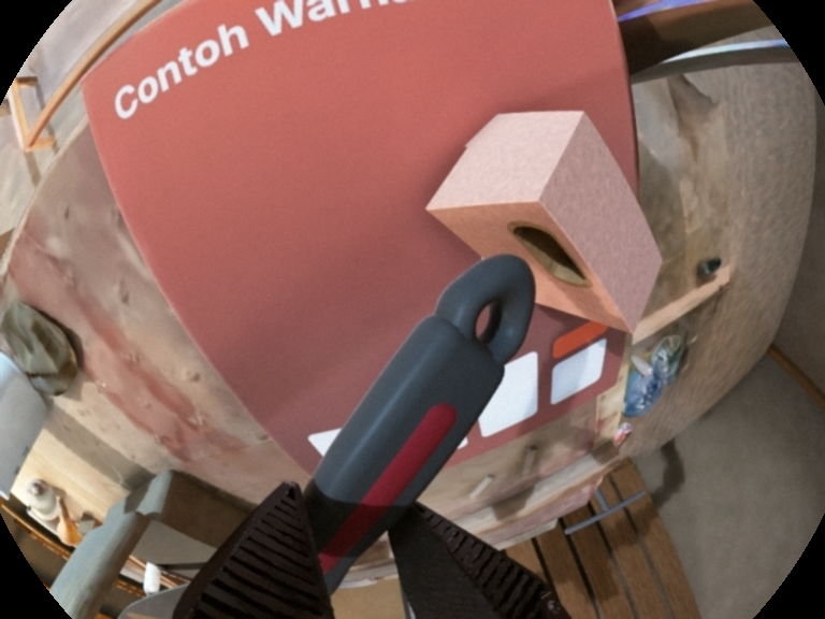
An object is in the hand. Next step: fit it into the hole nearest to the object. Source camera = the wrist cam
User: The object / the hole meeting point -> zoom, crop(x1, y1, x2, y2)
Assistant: crop(220, 60, 720, 560)
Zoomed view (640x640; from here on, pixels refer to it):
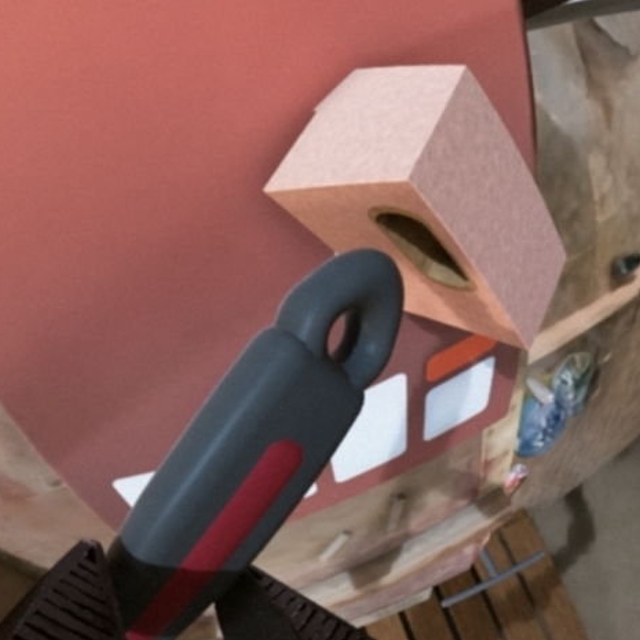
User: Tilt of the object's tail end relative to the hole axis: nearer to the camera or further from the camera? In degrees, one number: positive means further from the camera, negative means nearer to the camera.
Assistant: -5
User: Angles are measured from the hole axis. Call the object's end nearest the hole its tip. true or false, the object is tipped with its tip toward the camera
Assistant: false
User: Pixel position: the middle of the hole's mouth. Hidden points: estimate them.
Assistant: [424, 251]
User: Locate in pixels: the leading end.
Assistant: [385, 255]
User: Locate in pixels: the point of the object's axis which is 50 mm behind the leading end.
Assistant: [256, 453]
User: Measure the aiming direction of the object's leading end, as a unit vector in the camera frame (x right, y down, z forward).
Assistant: [0.56, -0.82, 0.10]
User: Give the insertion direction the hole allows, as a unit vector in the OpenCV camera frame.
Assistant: [0.53, -0.85, 0.02]
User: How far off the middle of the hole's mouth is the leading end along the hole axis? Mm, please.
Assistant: 6 mm
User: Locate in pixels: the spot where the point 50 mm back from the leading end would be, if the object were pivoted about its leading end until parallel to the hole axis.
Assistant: [263, 453]
